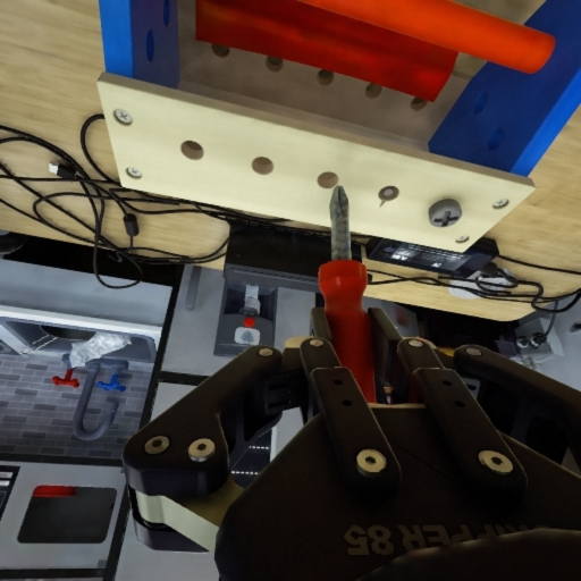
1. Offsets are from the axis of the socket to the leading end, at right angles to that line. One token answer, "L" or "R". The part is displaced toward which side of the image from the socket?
R
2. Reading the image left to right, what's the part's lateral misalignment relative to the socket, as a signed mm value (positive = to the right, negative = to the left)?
+6 mm
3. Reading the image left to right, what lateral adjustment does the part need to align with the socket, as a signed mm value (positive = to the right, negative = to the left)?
-6 mm
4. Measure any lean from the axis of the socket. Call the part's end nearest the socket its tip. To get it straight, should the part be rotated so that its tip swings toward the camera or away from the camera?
Away from the camera
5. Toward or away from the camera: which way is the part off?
Toward the camera
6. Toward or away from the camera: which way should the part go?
Away from the camera
